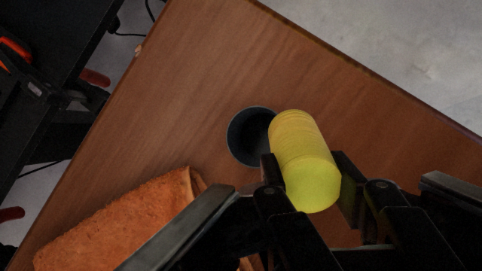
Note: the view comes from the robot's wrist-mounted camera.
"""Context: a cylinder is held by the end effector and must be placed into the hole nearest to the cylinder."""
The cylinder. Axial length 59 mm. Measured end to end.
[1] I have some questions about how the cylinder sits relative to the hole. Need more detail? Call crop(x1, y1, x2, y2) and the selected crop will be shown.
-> crop(130, 20, 380, 270)
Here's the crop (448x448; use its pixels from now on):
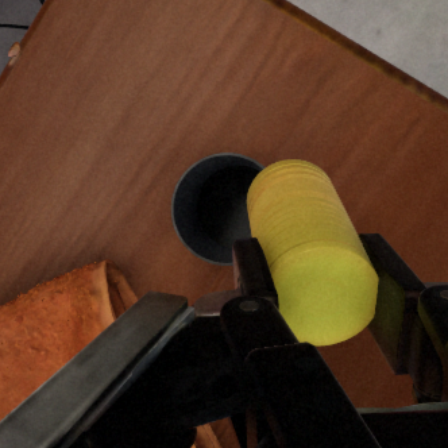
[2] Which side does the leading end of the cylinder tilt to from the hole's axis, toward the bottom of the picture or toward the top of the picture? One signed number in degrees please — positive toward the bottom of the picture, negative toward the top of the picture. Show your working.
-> Leading end at [290, 199]
50 mm back along its center line: [315, 279]
If it were straight, that would be at [291, 200]
The difference has a component of 80.4 px toward the bottom of the picture
At about 3.84 px/mm, that's 80.4 / 3.84 = 20.9 mm
Its back end leans asin(20.9 / 50) = 25° that way, so its leading end points toward the top of the picture
Answer: -25
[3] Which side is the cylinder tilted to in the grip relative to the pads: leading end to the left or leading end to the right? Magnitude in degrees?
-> 2° right
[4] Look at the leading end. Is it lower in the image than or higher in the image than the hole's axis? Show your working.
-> Leading end at [290, 199], hole at [226, 209]
Gap along the axis ≈ 25.7 mm
Pushed straight in, it lands at [289, 199]
Its miss has a component of 9.7 px toward the top of the picture
Scale that way ≈ 2.61 px/mm
Offset = 9.7 / 2.61 = 3.7 mm
Answer: Higher
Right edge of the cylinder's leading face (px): [334, 197]
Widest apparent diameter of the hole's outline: 108 px
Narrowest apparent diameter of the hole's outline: 106 px
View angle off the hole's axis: 6°
